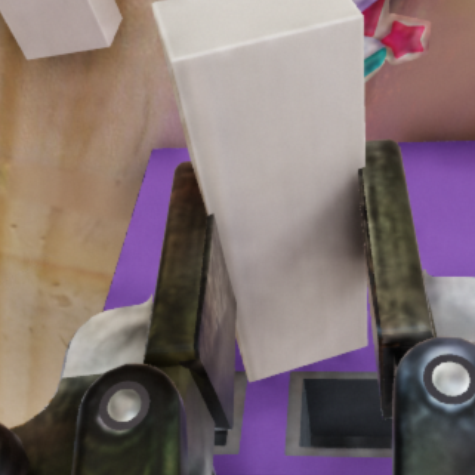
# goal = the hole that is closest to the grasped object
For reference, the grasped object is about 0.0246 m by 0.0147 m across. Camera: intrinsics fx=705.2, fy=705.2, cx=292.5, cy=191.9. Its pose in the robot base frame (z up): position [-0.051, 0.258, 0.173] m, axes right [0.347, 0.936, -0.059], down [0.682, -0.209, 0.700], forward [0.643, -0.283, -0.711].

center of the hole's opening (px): (360, 412)
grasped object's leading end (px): (298, 334)
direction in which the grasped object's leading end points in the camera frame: [0.08, 0.70, 0.71]
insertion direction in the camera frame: [0.08, 0.71, 0.70]
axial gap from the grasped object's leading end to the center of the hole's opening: 26 mm
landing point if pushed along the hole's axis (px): (307, 400)
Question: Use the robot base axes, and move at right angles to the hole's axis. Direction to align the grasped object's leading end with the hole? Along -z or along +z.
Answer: +z
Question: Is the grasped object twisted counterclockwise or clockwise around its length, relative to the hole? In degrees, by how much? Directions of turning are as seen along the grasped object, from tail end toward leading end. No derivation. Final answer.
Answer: counterclockwise, 20 deg
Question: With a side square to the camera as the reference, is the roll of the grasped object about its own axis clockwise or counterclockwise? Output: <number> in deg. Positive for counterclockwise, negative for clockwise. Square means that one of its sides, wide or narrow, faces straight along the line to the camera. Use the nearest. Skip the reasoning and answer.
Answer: 11
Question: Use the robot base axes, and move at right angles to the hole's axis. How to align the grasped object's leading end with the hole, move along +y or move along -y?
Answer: +y
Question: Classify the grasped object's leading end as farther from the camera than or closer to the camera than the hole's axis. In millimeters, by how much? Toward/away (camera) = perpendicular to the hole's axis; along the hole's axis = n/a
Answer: farther, 4 mm
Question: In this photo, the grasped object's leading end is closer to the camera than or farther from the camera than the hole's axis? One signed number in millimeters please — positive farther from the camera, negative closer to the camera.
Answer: 4
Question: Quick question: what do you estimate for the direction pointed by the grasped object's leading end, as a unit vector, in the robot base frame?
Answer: [0.96, -0.27, -0.02]
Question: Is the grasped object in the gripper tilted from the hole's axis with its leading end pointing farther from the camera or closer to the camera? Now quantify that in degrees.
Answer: farther, 1 deg
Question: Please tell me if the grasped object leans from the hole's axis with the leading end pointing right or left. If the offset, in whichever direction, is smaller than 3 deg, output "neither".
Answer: neither
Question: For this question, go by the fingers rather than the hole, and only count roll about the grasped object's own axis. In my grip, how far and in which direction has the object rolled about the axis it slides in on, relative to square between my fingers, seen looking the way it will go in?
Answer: 16° counterclockwise
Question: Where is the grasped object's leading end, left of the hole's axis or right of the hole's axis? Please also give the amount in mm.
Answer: left, 12 mm
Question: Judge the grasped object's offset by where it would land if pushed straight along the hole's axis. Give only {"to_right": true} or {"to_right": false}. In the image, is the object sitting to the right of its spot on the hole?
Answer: {"to_right": false}
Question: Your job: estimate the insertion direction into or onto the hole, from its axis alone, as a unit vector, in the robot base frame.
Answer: [0.96, -0.27, 0.00]
